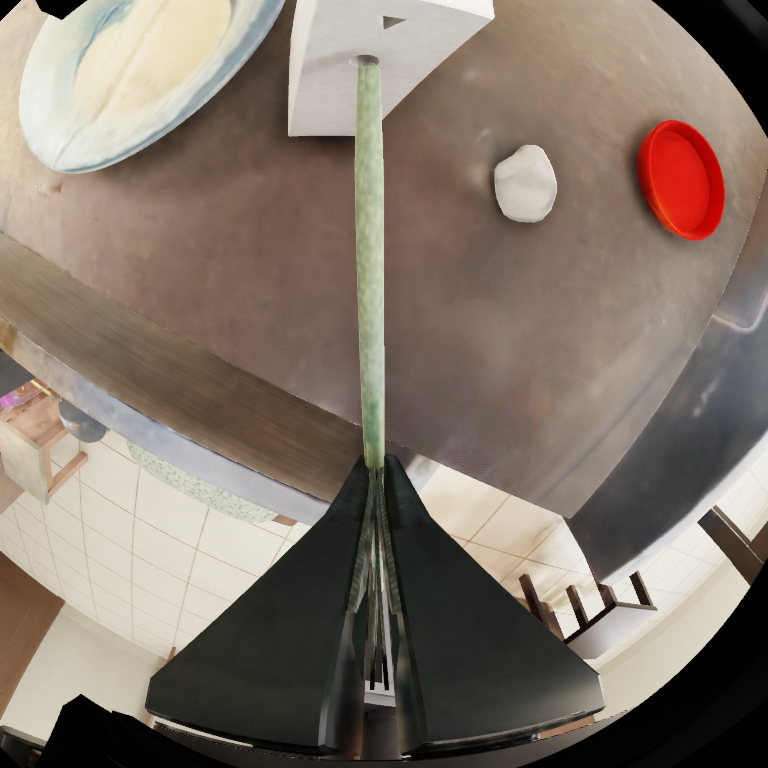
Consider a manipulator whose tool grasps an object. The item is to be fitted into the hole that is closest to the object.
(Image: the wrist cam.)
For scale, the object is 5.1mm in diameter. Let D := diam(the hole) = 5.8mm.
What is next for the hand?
Swing the object's back end 8.6° towards the camera, pivoting on its leading end. Move the object 1 mm left and 5 mm away from the camera. Then slide it straight in.

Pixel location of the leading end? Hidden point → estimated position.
x=368, y=63

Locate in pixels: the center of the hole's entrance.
x=364, y=61

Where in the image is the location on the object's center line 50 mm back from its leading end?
x=371, y=315

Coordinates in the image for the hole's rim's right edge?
x=379, y=61

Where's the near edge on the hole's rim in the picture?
x=364, y=54

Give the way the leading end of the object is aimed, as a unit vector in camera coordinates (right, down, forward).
[0.00, -0.86, -0.51]

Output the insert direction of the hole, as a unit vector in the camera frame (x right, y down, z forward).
[-0.02, -0.93, -0.37]

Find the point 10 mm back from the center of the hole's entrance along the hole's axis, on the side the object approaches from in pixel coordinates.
x=364, y=103

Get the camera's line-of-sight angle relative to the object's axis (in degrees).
70.1°

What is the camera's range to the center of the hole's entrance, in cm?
7.9 cm

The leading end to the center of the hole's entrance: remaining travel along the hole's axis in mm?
3 mm

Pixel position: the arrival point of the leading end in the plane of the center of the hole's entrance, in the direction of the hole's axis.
x=368, y=50

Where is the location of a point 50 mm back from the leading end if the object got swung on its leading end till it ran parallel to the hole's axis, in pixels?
x=373, y=326
